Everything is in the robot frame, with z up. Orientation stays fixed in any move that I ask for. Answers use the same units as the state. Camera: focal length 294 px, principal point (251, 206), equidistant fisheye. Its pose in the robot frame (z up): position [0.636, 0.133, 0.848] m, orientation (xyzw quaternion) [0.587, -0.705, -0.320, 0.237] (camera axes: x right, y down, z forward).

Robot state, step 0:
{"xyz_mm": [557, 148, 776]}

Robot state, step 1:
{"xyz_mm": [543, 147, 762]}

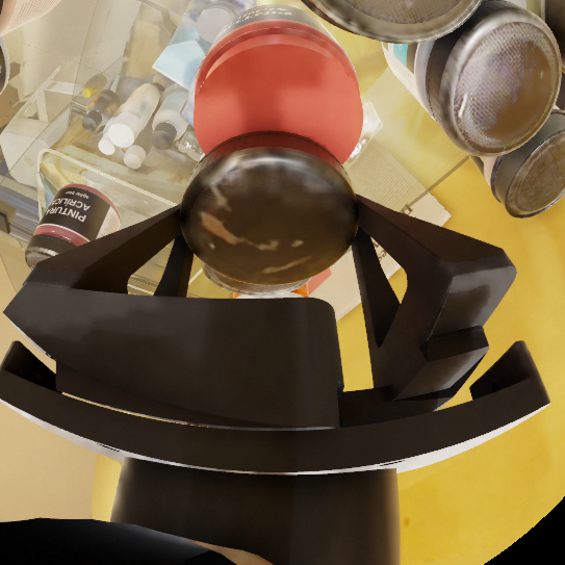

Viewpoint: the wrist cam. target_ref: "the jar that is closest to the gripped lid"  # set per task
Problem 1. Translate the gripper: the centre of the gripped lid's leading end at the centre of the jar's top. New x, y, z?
[576, 138, 754]
